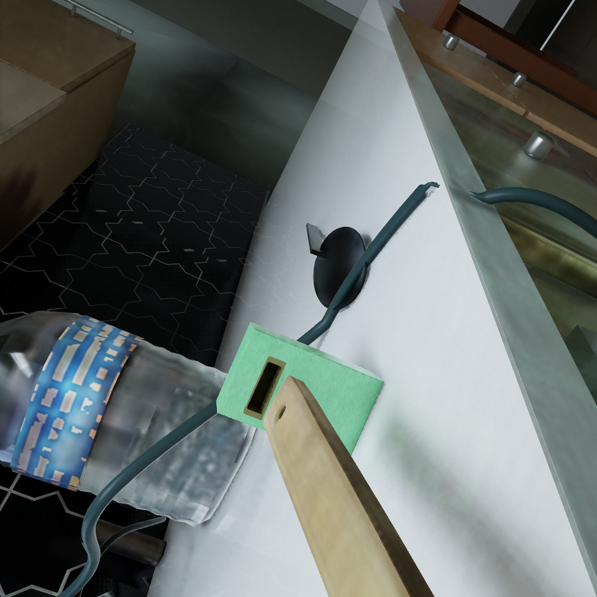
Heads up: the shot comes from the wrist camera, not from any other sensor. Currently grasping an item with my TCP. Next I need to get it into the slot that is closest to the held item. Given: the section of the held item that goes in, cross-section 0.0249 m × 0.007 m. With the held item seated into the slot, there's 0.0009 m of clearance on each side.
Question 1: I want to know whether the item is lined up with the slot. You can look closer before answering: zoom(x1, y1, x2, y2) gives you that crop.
zoom(160, 280, 370, 490)
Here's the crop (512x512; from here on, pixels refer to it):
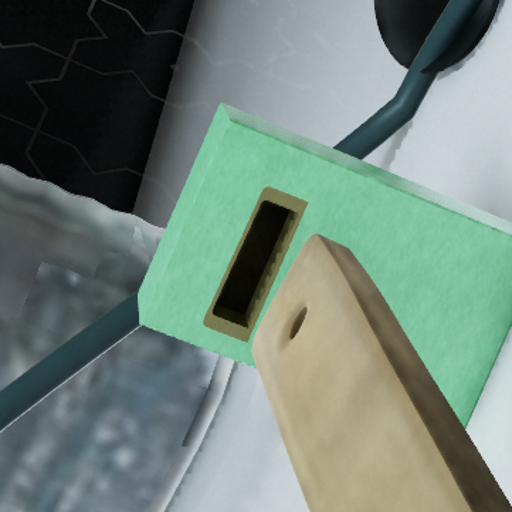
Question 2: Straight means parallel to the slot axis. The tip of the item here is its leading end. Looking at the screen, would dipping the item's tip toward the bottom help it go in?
Yes
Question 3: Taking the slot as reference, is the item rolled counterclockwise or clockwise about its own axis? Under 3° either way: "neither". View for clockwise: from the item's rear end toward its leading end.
clockwise
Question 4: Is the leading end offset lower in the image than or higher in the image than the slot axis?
higher
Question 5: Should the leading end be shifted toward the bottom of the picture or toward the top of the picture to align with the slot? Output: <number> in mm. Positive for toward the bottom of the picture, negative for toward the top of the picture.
+5.4
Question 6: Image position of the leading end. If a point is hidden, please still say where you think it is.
[294, 292]
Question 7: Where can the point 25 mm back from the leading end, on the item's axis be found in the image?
[316, 337]
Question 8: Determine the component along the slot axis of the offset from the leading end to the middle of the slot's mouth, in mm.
43.3 mm
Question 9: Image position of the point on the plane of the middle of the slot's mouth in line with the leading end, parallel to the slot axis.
[269, 237]
